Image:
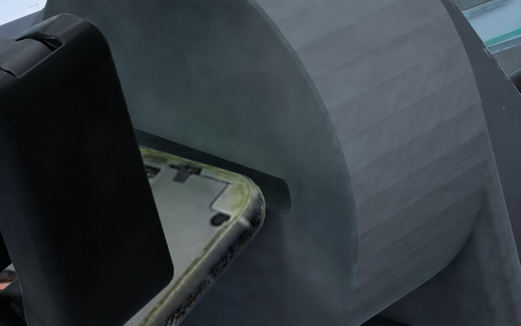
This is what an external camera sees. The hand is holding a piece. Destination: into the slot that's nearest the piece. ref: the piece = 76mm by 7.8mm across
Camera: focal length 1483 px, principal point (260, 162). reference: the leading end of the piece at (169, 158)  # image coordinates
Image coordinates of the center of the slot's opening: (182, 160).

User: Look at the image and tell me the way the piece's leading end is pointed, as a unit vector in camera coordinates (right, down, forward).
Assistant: [0.58, -0.65, 0.49]
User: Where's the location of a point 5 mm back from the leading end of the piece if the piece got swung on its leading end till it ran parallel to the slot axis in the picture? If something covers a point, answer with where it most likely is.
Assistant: (155, 166)
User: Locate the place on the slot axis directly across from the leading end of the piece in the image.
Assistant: (174, 164)
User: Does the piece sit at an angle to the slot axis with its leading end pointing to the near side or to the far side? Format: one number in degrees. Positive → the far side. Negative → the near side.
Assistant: -6
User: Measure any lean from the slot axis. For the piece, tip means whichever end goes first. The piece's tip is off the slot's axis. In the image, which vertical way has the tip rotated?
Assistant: Up
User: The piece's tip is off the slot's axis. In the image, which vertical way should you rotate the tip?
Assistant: Down
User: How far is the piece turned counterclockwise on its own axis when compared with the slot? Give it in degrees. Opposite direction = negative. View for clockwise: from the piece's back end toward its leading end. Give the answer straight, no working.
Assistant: -1
